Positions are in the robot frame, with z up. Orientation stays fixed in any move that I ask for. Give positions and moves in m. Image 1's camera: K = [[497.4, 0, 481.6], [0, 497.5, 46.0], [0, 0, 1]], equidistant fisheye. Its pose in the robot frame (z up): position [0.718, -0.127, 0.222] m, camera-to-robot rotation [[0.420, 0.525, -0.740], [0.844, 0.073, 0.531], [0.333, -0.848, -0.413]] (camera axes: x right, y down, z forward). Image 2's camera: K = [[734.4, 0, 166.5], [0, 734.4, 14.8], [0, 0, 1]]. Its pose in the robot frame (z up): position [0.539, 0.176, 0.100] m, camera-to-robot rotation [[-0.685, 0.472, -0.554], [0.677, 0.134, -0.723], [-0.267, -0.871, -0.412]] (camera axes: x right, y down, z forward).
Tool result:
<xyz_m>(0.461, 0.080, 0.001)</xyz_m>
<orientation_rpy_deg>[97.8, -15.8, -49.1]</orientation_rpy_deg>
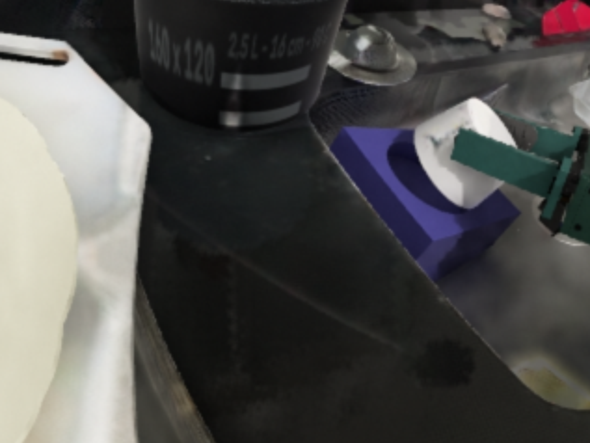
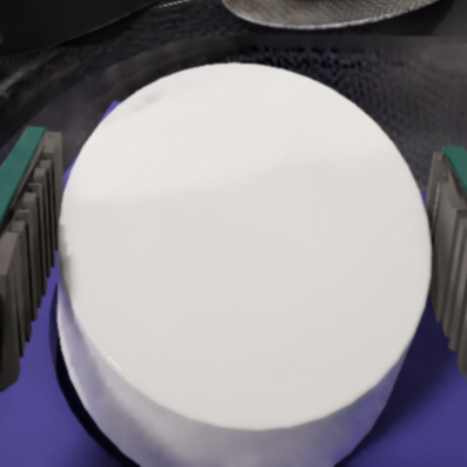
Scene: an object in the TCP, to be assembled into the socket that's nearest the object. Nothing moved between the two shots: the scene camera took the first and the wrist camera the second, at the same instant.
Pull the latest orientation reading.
[97.8, -15.8, -49.1]

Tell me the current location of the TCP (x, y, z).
(0.461, 0.080, 0.001)

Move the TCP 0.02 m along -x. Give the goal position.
(0.441, 0.080, 0.001)

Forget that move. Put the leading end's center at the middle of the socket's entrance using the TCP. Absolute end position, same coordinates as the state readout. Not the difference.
(0.460, 0.069, -0.012)
